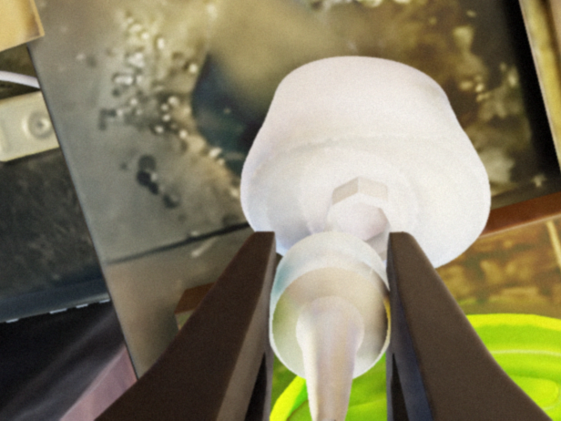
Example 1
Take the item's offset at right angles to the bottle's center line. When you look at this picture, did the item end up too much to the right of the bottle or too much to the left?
left

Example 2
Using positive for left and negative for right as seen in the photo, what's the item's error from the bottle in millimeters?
+4.2 mm

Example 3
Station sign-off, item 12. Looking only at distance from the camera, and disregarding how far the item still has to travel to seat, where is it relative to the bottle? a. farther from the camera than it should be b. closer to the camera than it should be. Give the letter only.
a

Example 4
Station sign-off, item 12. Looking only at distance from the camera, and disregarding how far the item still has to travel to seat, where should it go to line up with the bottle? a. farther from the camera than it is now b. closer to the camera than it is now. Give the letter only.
b

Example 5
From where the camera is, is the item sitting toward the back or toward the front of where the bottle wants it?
back

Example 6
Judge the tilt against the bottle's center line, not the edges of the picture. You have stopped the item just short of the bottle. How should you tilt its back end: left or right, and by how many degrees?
Left, 2°

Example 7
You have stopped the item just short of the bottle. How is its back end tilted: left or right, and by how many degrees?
Right, 2°

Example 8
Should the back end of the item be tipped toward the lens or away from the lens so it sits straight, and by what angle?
Away from the lens, 5°
